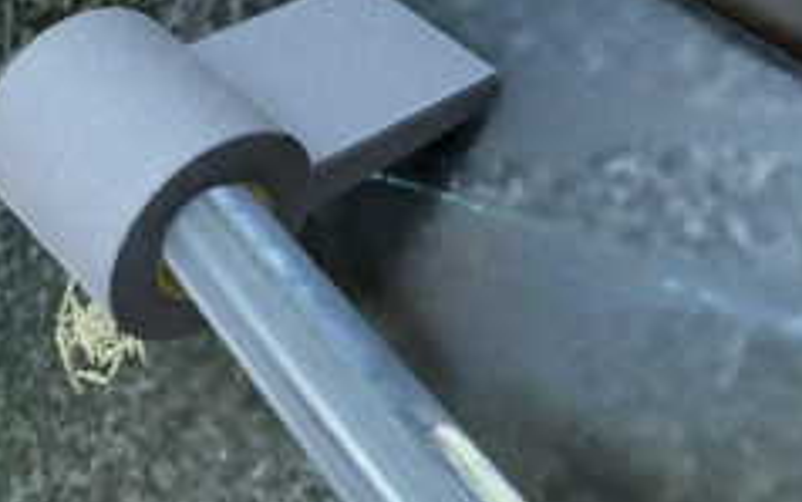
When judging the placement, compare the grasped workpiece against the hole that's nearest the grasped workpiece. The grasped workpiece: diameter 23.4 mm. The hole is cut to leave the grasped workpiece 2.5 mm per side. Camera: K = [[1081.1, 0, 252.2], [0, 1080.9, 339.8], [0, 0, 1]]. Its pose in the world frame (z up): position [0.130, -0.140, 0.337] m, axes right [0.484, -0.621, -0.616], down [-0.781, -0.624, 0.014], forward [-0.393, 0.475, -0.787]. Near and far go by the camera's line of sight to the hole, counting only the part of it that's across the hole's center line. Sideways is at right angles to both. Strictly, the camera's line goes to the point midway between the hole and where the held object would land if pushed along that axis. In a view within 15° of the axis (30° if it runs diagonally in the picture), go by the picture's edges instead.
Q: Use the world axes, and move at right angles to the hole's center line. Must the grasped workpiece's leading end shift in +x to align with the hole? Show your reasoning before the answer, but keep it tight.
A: Move down in the image ≈ 1.0 mm, along [-0.92, 0.00, 0.40]
Move away from the camera ≈ 8.7 mm, along [-0.40, 0.00, -0.92]
x: 1.0 × -0.92 + 8.7 × -0.4 = -4.4 mm
Answer: No

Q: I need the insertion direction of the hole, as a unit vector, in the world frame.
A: [0.00, 1.00, 0.00]

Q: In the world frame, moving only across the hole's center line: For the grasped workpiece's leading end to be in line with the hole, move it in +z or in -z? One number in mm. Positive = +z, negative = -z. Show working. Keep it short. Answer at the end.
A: Move down in the image ≈ 1.0 mm, along [-0.92, 0.00, 0.40]
Move away from the camera ≈ 8.7 mm, along [-0.40, 0.00, -0.92]
z: 1.0 × 0.4 + 8.7 × -0.92 = -7.6 mm
Answer: -7.6

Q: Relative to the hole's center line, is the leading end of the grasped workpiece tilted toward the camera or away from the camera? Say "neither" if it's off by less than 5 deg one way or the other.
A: Away

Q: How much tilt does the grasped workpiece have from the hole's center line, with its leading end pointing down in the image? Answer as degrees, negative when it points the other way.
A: -5

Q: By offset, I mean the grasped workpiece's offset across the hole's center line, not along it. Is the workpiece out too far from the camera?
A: No

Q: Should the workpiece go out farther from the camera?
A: Yes

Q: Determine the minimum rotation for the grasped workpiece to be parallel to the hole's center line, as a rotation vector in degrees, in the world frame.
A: [11, 0, 1]
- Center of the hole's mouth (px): [216, 242]
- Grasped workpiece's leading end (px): [212, 232]
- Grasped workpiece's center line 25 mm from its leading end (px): [271, 305]
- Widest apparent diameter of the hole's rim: 131 px
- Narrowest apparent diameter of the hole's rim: 72 px
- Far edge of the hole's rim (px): [241, 266]
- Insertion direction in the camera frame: [-0.62, -0.62, 0.47]
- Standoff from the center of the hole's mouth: 3.2 mm
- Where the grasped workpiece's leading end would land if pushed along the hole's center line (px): [203, 223]
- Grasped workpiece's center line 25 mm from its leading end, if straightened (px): [288, 305]
